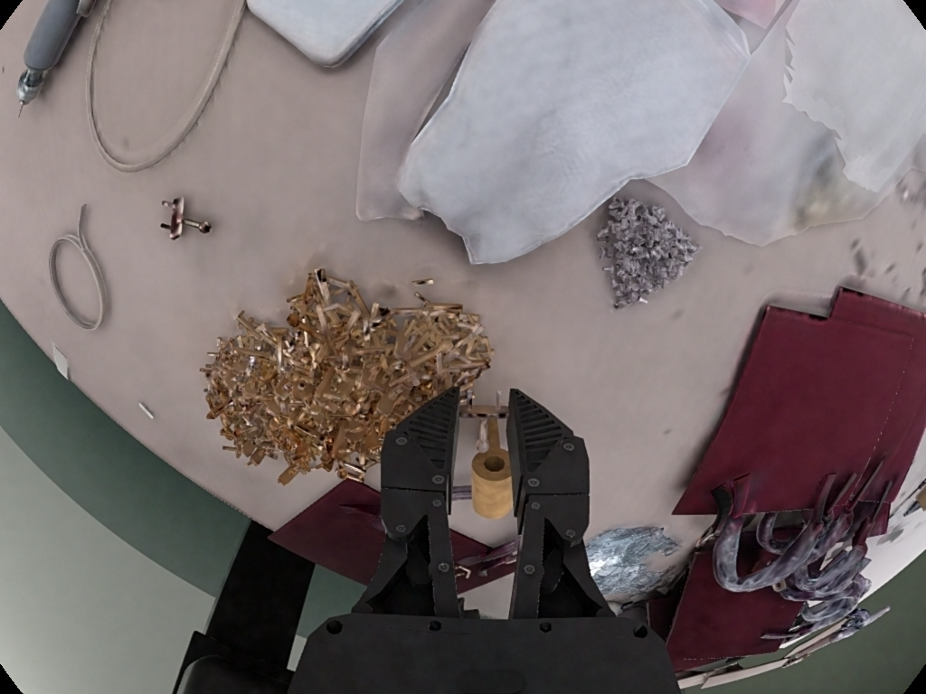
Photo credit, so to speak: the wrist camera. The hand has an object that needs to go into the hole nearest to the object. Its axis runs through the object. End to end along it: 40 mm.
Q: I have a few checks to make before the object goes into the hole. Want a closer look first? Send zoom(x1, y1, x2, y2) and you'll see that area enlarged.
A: zoom(440, 390, 540, 490)
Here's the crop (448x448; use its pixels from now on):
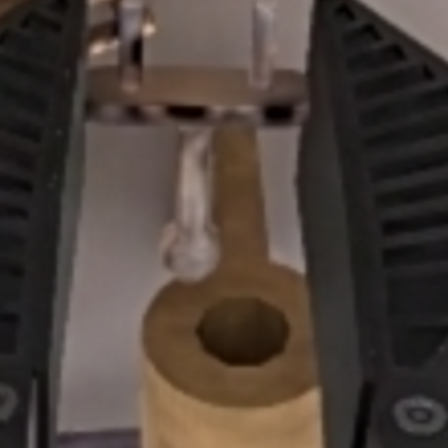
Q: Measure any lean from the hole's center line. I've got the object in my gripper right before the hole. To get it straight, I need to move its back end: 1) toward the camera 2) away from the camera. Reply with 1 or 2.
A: 1
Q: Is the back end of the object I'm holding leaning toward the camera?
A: No.
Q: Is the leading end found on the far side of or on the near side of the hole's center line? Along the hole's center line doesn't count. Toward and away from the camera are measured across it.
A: Far side
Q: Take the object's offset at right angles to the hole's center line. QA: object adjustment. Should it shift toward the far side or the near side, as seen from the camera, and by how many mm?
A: Near side, 8 mm
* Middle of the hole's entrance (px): [243, 330]
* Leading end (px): [189, 272]
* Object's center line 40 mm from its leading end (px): [198, 2]
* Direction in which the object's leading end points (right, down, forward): [0.00, 0.90, 0.43]
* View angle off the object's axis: 49°
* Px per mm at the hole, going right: 8.2
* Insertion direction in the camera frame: [0.02, 0.85, 0.53]
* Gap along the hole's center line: 2 mm
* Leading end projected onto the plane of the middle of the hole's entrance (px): [189, 284]
